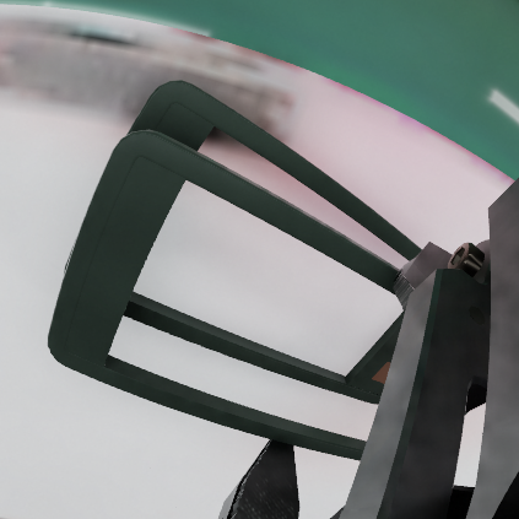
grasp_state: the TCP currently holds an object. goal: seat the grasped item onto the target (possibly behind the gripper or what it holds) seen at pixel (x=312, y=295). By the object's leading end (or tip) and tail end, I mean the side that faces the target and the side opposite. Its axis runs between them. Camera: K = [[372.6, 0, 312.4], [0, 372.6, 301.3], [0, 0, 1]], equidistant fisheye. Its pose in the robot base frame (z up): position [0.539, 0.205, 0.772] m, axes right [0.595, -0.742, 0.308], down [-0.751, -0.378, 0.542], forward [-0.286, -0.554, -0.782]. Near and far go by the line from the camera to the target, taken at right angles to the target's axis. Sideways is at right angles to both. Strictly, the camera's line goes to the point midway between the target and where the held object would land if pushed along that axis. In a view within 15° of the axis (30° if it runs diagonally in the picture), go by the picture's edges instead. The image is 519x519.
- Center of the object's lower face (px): (314, 351)
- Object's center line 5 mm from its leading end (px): (318, 359)
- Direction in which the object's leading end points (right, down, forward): [-0.23, -0.45, 0.86]
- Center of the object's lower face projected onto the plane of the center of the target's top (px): (298, 317)

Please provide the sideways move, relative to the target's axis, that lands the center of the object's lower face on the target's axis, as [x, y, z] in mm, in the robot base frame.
[10.4, 1.3, 0.0]

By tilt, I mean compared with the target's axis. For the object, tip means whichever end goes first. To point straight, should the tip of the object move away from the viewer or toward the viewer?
toward

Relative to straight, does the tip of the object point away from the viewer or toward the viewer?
away

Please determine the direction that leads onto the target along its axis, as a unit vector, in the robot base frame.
[0.00, 0.00, -1.00]

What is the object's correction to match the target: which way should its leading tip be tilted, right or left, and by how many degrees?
Left, 2 degrees

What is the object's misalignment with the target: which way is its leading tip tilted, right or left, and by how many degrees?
Right, 2 degrees

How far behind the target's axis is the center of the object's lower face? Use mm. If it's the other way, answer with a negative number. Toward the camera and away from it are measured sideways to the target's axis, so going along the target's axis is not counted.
6.2

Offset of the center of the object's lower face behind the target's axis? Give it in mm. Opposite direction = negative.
6.2

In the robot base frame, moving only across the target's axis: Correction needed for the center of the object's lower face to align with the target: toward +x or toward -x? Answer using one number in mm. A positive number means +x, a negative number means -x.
10.4

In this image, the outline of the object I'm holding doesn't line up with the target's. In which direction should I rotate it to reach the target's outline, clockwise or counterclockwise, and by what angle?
Clockwise, 3°.

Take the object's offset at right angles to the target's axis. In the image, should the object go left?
No
